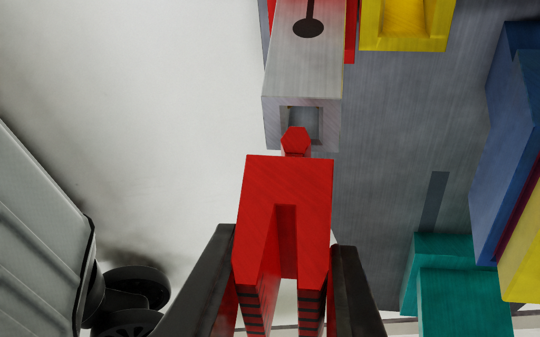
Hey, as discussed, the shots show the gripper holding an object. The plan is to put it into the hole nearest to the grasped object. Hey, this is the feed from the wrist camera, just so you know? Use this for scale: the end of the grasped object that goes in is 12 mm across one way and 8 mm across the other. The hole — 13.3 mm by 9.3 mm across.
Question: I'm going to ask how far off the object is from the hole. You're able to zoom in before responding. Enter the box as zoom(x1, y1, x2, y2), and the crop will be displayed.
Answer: zoom(190, 50, 410, 270)
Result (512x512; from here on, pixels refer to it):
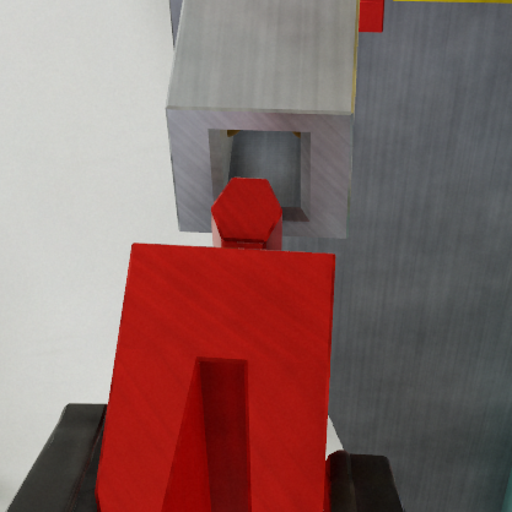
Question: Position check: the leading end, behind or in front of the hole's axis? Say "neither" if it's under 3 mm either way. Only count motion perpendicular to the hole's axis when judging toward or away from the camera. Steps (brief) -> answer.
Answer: Leading end at (250, 207), hole at (260, 176)
Gap along the axis ≈ 2.8 mm
Pushed straight in, it lands at (252, 189)
Its miss has a component of 13.6 px away from the viewer
Scale that way ≈ 5.64 px/mm
Offset = 13.6 / 5.64 = 2.4 mm
=> neither
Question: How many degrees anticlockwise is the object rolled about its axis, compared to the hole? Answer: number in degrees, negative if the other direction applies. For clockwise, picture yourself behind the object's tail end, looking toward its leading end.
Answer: -1
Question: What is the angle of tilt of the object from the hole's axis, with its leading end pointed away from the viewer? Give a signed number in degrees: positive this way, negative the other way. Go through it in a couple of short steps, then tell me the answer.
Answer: If it were straight, the object would be seen about 49° from end-on
It's seen about 54° from end-on
Its tail end leans 54 - 49 = 5° away from the viewer, so its leading end points toward the viewer
=> -5
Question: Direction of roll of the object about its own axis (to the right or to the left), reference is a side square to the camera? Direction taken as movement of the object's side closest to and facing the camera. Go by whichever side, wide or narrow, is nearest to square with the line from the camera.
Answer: left
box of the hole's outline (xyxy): [213, 132, 305, 218]
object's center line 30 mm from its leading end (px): (228, 435)
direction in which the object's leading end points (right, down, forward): [0.10, -0.83, 0.55]
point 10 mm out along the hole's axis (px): (253, 242)
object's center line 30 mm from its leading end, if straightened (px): (227, 424)
